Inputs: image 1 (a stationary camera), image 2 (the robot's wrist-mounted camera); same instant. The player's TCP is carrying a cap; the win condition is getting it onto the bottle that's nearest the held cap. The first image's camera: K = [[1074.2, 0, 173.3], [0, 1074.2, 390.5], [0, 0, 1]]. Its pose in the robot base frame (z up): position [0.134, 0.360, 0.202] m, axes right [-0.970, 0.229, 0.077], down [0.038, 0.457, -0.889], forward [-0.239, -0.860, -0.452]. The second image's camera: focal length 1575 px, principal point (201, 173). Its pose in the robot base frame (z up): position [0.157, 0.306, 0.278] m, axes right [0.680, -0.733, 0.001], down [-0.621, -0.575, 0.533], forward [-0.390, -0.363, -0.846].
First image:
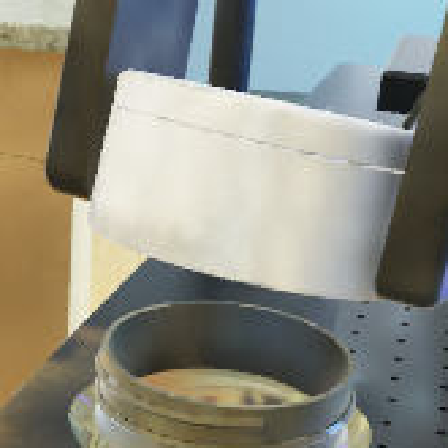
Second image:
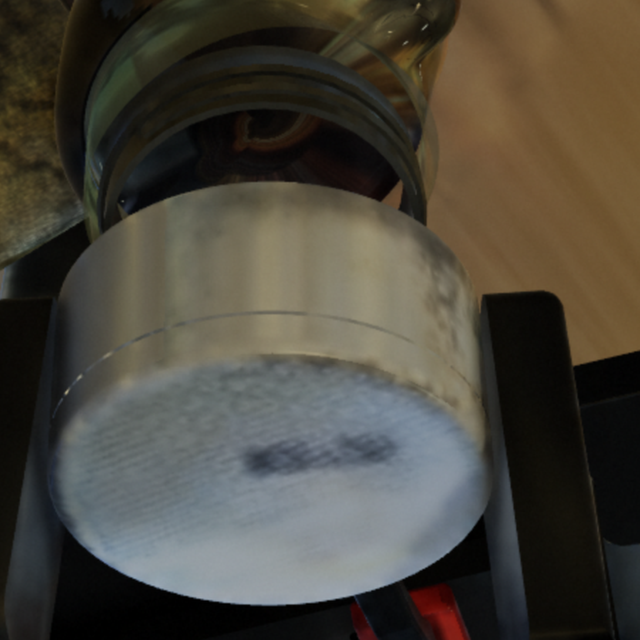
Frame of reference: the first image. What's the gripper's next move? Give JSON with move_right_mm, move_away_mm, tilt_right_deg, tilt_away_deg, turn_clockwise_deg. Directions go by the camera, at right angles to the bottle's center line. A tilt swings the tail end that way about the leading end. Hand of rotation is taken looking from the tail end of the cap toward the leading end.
{"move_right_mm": -0.8, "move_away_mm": -1.4, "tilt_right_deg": -7, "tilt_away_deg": -11, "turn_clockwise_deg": 0}
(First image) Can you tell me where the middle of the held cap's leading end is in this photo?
(245, 254)
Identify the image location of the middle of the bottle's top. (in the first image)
(228, 349)
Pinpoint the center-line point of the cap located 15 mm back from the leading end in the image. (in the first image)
(272, 136)
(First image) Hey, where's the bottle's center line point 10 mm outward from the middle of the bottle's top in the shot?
(236, 277)
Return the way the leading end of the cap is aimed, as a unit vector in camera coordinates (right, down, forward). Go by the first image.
[-0.21, 0.94, 0.28]
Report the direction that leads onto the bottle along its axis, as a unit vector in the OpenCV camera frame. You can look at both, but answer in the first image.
[-0.08, 0.89, 0.45]
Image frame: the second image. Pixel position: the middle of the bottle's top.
(262, 240)
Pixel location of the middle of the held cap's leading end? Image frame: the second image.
(266, 328)
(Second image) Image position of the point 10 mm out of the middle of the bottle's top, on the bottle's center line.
(266, 298)
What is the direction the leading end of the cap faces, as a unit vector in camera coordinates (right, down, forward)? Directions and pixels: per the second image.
[0.01, -0.70, 0.71]
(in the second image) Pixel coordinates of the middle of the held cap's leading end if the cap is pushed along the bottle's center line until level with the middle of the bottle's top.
(262, 253)
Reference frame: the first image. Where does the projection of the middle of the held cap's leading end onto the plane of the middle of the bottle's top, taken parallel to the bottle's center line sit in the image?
(234, 345)
